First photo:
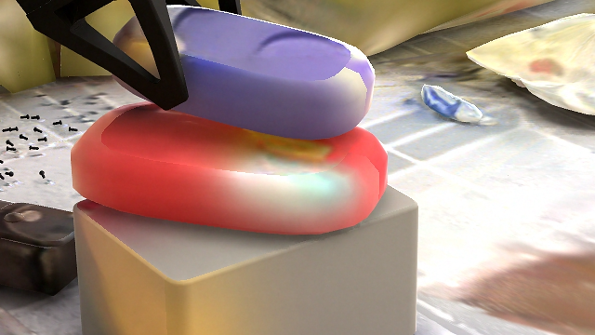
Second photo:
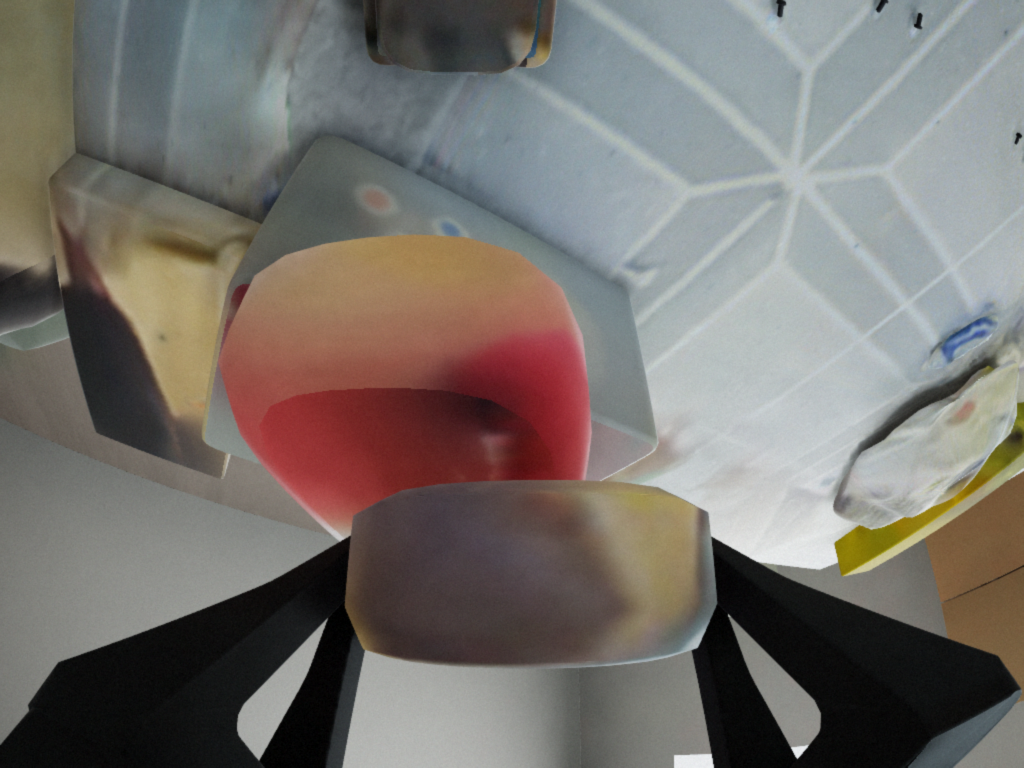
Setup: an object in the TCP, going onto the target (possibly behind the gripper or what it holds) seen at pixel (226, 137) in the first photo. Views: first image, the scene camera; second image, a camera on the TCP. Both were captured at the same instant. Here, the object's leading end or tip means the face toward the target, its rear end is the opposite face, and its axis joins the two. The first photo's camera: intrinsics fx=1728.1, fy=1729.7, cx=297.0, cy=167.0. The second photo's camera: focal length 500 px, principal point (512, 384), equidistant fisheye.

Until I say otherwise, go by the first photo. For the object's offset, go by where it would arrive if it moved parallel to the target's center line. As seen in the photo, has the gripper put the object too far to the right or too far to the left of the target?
It has put it too far to the right.

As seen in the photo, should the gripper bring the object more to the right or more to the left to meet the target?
It should bring it more to the left.

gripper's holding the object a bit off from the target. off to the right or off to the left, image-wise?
to the right

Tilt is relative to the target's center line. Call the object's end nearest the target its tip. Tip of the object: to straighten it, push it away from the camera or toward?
Toward

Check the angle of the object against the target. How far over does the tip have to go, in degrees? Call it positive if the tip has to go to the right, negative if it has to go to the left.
+7°

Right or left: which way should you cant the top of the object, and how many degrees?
Left, 7 degrees

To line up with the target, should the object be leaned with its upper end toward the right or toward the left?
Its upper end should be leaned toward the left.

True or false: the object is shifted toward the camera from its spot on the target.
False
